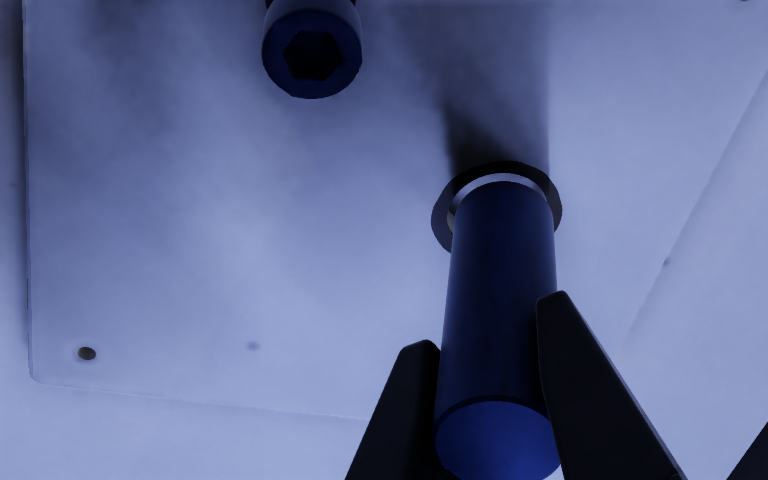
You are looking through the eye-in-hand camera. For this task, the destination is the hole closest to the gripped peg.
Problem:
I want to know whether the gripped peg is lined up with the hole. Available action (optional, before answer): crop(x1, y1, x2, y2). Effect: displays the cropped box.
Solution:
crop(280, 20, 740, 480)
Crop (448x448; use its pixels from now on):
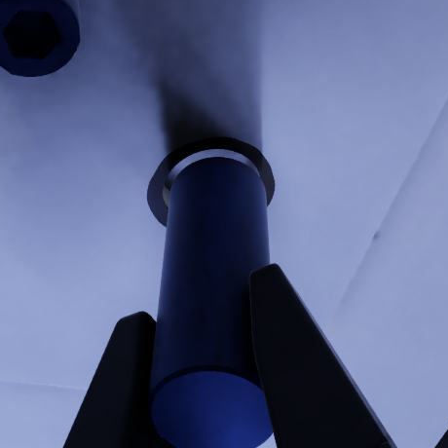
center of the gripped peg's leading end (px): (217, 196)
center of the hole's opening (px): (211, 189)
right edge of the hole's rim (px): (260, 177)
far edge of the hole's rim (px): (221, 226)
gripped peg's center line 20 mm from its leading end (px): (215, 269)
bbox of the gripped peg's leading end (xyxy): [170, 155, 265, 235]
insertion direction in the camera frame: [-0.05, -0.62, 0.79]
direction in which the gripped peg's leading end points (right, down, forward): [0.13, -0.56, 0.82]
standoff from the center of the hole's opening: 5.0 mm
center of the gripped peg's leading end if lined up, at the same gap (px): (216, 207)
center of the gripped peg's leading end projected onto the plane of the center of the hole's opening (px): (213, 179)

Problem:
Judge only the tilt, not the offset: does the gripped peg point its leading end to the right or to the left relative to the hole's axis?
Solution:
right

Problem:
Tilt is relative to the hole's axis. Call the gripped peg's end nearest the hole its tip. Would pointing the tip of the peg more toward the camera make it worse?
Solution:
No

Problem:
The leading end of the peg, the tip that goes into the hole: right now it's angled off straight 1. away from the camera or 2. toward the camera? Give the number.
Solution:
1

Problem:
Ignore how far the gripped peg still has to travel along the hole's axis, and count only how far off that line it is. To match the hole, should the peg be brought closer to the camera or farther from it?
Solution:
Farther

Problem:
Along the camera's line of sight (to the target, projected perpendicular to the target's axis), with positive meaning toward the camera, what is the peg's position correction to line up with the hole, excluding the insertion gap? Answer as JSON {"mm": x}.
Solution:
{"mm": -2.2}
